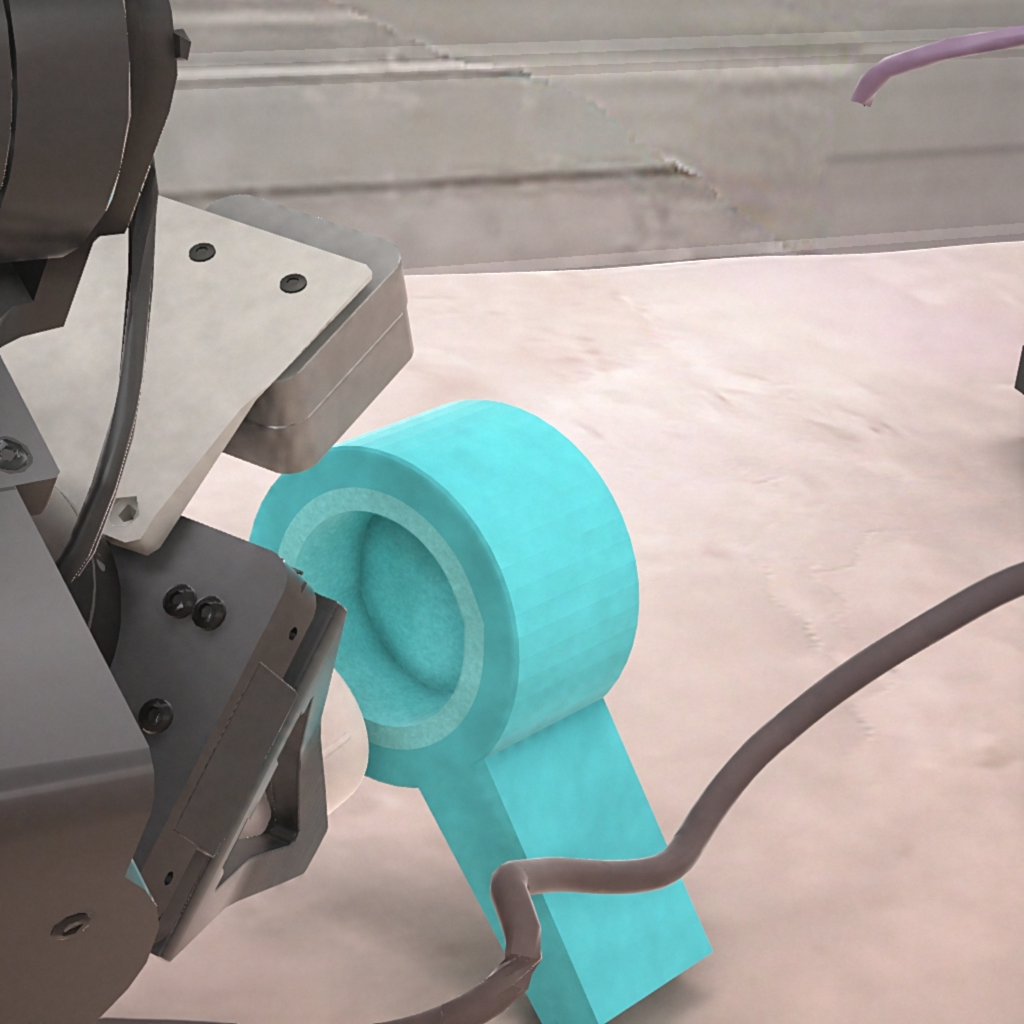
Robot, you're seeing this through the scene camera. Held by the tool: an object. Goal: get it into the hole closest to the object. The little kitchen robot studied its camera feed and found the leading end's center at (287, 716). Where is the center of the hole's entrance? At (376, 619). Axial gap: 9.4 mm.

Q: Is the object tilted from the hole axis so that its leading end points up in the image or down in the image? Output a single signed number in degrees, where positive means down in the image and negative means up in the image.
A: -10

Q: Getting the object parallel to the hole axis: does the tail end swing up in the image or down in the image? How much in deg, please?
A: 10 deg up

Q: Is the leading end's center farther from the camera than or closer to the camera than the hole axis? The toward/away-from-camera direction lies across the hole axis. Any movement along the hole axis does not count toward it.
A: farther

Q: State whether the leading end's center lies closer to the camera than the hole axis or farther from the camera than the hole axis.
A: farther

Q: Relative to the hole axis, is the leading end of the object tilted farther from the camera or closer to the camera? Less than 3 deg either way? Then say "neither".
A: neither
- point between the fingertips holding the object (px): (205, 801)
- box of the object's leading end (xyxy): [206, 625, 371, 805]
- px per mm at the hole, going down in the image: 5.0
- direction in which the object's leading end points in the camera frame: [0.53, -0.41, 0.74]
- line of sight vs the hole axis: 45 deg
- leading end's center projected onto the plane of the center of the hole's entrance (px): (317, 702)
